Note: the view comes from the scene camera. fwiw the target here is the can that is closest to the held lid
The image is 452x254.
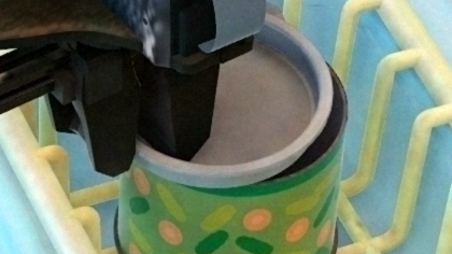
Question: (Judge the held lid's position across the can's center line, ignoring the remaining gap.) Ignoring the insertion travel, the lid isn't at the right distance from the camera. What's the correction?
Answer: Move it farther from the camera.
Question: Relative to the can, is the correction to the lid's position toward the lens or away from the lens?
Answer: Away from the lens
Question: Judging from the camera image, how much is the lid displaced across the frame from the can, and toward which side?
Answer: 6 mm toward the left
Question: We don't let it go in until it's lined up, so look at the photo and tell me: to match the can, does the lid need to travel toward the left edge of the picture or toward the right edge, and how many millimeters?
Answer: Toward the right edge, 6 mm
